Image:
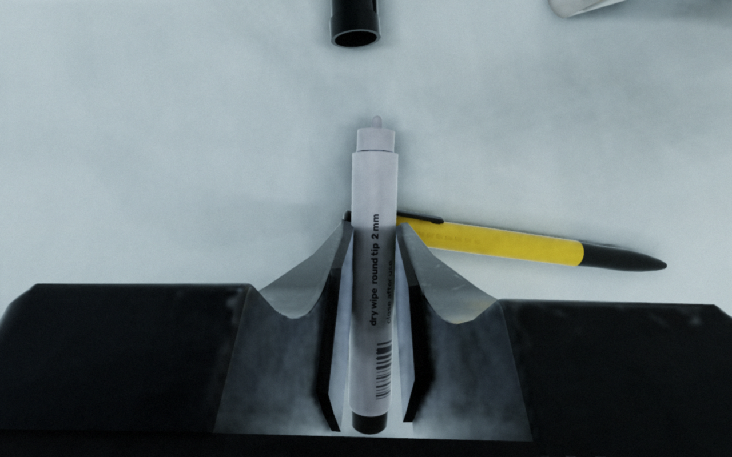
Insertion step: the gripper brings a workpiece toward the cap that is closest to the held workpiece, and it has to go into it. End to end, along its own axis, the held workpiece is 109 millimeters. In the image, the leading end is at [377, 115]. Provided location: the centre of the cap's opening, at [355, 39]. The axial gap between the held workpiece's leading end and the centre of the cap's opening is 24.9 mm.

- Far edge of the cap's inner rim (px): [356, 46]
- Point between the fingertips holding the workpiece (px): [373, 219]
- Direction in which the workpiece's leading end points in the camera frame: [0.02, -1.00, -0.06]
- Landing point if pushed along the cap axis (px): [370, 39]
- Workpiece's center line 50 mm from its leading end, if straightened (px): [389, 260]
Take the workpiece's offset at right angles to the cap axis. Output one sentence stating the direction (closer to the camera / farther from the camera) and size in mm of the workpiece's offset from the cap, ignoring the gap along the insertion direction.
The workpiece is 1.6 mm farther from the camera.
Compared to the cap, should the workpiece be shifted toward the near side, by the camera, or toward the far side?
Toward the near side, 1.6 mm.
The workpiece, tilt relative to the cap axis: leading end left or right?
Right
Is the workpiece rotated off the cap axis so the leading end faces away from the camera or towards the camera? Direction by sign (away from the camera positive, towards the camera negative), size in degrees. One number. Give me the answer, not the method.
2
